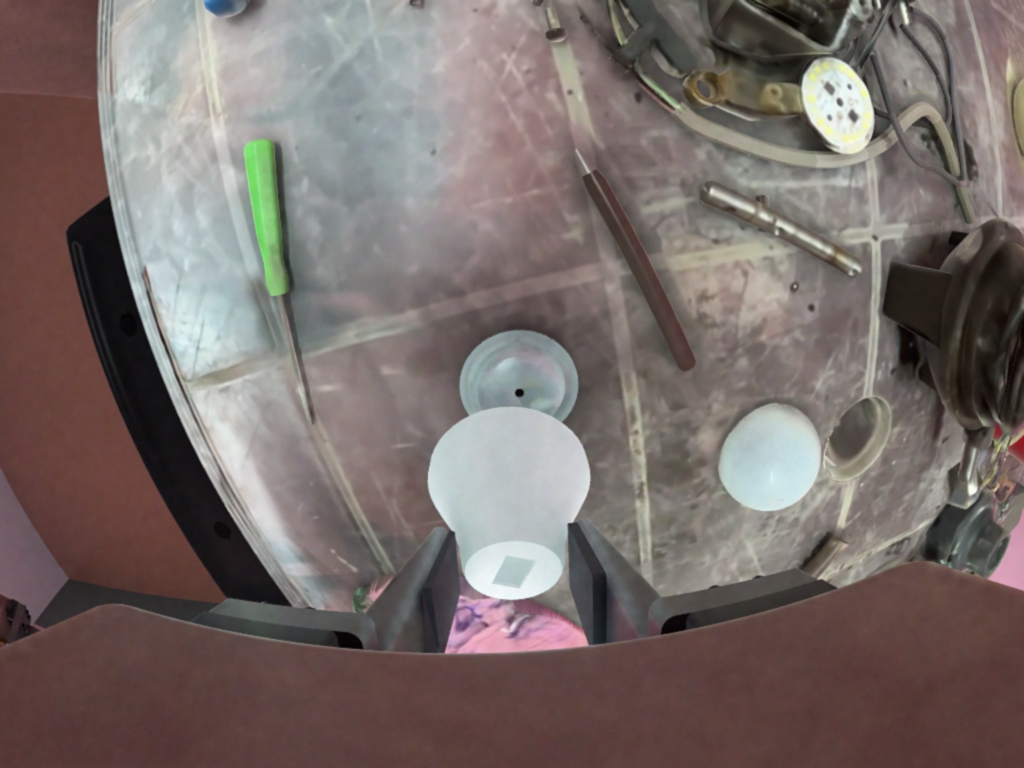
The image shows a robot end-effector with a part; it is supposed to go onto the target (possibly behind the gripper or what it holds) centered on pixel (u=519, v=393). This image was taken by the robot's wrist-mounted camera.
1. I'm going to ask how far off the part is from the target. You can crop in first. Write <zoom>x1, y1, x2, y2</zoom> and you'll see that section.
<zoom>350, 250, 740, 640</zoom>
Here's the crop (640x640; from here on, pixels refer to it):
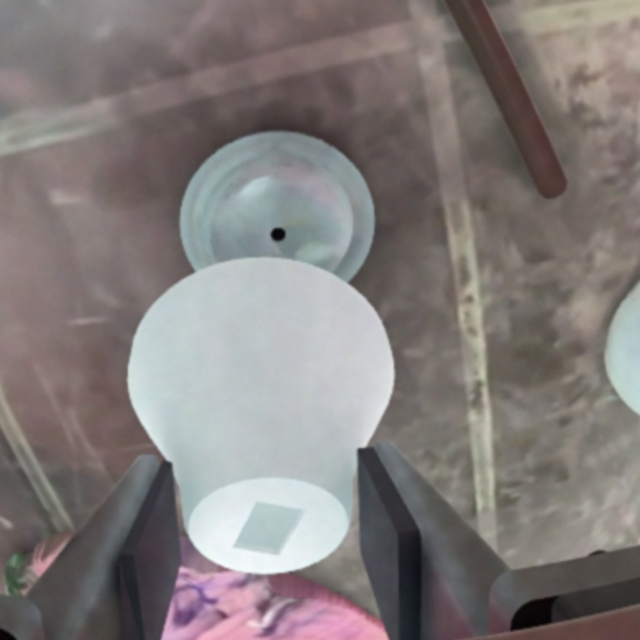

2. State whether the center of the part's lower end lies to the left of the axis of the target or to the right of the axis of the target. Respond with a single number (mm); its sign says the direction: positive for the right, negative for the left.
-5.4

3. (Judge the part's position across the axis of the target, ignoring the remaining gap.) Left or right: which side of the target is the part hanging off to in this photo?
left

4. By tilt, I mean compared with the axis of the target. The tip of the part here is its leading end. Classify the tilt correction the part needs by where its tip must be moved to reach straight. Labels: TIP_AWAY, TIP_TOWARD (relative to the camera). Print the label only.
TIP_AWAY

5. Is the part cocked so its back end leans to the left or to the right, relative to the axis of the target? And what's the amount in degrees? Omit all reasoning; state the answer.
1.1° right

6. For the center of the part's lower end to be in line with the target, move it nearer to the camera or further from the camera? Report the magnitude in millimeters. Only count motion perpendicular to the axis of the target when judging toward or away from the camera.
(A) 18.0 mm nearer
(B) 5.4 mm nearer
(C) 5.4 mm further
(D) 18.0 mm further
A

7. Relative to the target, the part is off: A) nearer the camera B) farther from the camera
B
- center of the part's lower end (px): (260, 364)
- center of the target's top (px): (278, 234)
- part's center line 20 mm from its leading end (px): (263, 426)
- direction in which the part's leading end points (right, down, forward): [-0.04, -0.46, 0.89]
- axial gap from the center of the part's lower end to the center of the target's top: 30.9 mm
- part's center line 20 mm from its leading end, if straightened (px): (261, 420)
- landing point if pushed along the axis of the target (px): (259, 298)
